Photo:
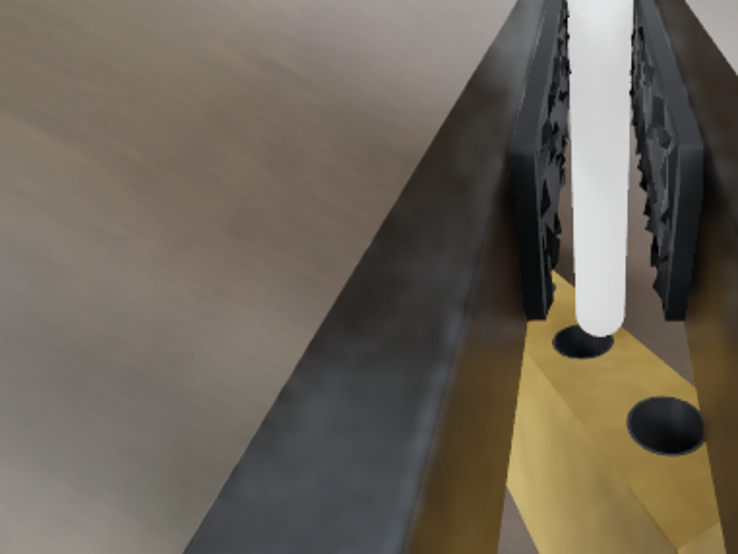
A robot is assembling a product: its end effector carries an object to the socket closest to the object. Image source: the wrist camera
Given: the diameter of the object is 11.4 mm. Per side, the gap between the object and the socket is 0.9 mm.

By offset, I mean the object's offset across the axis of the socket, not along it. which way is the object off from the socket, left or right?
right

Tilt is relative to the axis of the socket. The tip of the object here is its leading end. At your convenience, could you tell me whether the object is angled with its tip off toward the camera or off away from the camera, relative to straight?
Away

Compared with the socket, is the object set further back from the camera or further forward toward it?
Further back

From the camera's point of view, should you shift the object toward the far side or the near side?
The near side
